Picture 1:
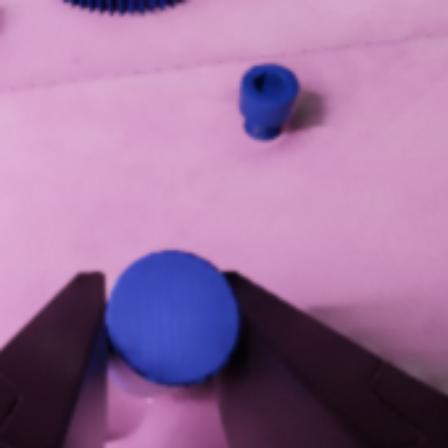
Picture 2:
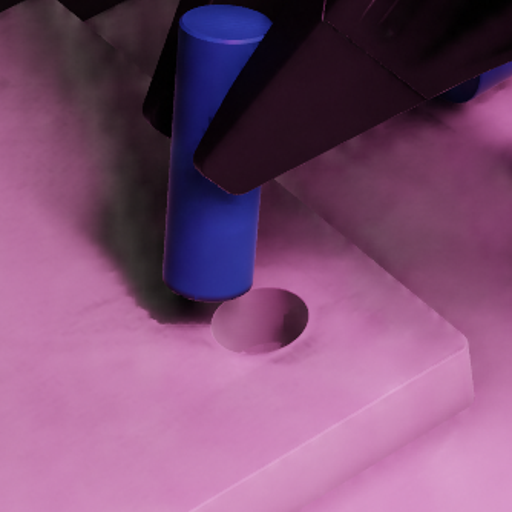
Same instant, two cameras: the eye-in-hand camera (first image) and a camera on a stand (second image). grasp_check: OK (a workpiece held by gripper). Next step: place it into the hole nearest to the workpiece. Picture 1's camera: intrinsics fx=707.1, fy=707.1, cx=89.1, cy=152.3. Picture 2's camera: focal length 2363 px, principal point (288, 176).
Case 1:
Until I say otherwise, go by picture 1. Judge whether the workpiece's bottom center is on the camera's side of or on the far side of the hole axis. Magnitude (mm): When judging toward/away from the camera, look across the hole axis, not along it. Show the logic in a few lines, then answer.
Picture 1: bottom at (144, 352), hole at (104, 393)
Picture 2: bottom at (207, 281), hole at (259, 319)
Let g be the gap along the axis, d the offset away from picture 1's camera, and s the offset to the right in picture 1
s ≈ 8.3 mm
In picture 1 it looks 5.5 mm out along the axis: 0.32 g + 0.94 d - 0.09 s = 5.5
In picture 2 it looks 8.3 mm out along the axis: 0.75 g - 0.3 d + 0.59 s = 8.3
Solving: g = 6.3 mm, d = 4.5 mm
So: far side, 4.5 mm
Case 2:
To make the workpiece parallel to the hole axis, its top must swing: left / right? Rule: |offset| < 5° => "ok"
ok
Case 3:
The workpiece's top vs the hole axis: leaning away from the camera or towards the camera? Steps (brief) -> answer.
Bottom at (144, 352)
30 mm back along its center line: (159, 333)
If it were straight, that would be at (139, 276)
The difference has a component of 55.7 px towards the camera
At about 6.31 px/mm, that's 55.7 / 6.31 = 8.8 mm
Its top leans asin(8.8 / 30) = 17° that way, so its bottom points away from the camera
So: towards
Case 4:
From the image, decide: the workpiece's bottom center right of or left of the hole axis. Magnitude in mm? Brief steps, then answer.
Bottom at (144, 352), hole at (104, 393)
Gap along the axis ≈ 6.4 mm
Pushed straight in, it lands at (145, 364)
Its miss has a component of 43.8 px right
Scale that way ≈ 5.28 px/mm
Offset = 43.8 / 5.28 = 8.3 mm
So: right, 8.3 mm
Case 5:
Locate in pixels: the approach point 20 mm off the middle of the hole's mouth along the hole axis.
(96, 352)
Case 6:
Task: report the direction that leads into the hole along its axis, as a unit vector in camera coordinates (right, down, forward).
[0.09, 0.60, 0.79]
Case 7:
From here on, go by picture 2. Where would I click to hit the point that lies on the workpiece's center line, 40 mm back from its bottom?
(223, 73)
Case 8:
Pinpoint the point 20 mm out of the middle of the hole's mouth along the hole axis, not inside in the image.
(243, 233)
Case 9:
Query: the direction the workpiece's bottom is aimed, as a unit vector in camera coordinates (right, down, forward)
[-0.08, 0.89, 0.44]
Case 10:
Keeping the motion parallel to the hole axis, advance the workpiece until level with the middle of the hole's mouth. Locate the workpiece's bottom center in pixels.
(213, 308)
